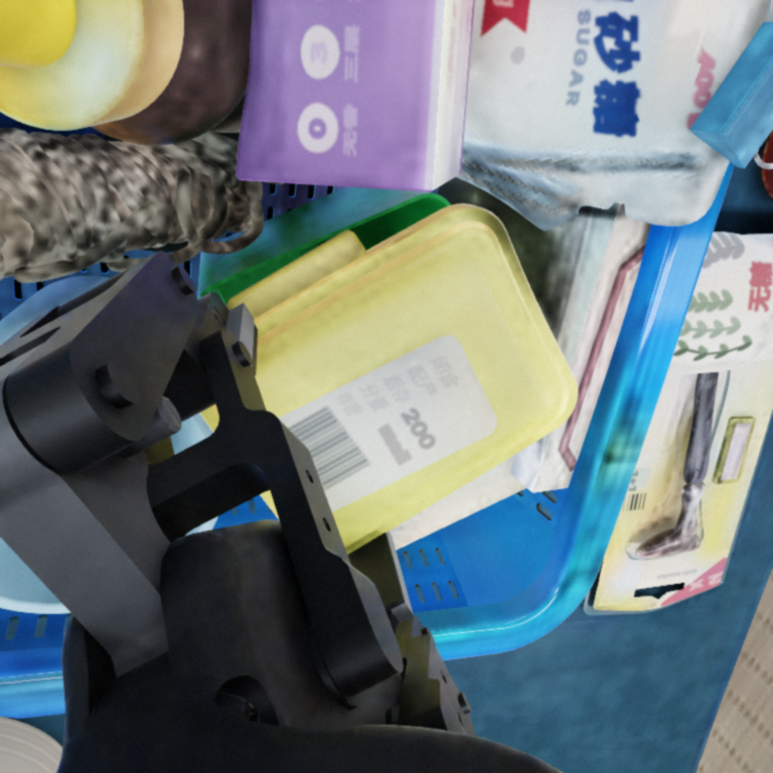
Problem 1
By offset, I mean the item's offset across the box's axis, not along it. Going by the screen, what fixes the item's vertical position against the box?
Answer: Bring it lower

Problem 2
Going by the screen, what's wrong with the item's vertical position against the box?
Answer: It's high

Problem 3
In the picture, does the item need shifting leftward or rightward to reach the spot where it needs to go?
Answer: It needs shifting rightward.

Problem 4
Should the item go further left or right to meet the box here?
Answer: right

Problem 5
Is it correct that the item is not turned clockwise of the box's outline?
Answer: Yes

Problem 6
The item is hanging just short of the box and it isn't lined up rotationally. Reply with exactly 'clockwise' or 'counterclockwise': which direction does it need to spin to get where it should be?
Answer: clockwise

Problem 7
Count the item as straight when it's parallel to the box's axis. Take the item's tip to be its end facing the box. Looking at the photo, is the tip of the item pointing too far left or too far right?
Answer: It's pointing too far right.

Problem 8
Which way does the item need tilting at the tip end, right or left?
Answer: Left

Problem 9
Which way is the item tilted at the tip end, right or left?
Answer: Right

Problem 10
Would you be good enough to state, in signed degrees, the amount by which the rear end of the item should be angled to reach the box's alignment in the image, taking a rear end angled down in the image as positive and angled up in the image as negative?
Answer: +4°
